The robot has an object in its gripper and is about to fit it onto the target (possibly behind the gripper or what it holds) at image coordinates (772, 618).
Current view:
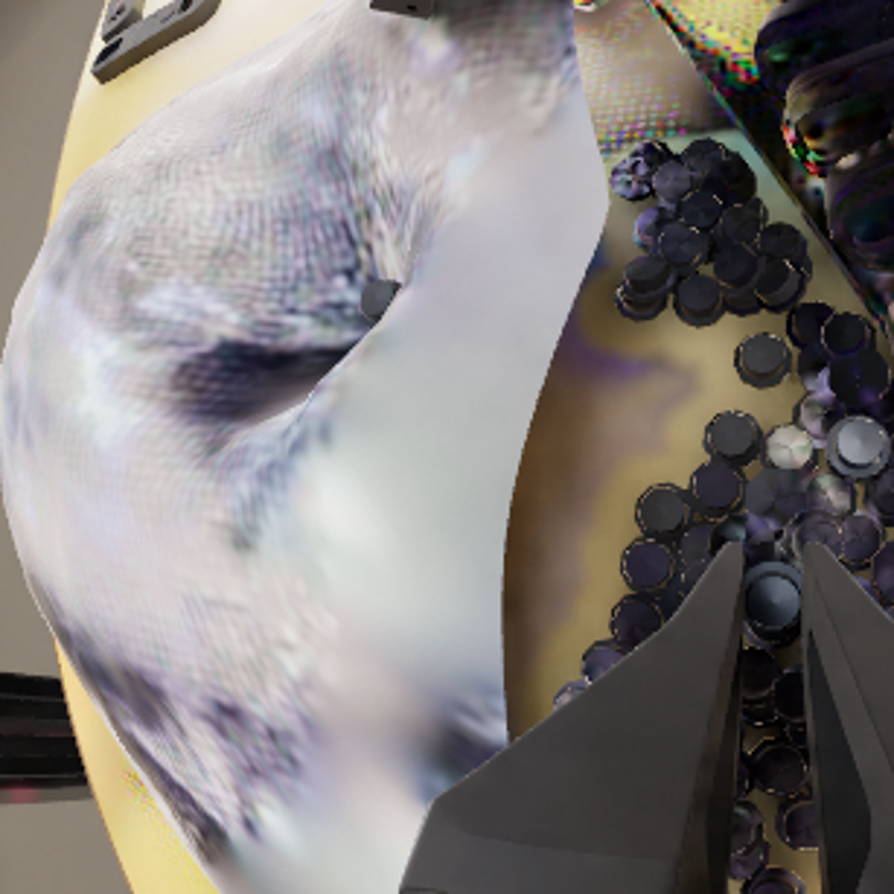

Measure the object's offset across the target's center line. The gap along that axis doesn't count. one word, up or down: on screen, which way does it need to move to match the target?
down
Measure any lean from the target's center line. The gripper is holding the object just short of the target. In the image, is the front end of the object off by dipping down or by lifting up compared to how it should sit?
up
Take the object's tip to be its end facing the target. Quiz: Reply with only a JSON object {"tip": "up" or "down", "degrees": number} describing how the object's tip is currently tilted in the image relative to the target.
{"tip": "up", "degrees": 16}
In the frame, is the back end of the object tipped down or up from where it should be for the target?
down
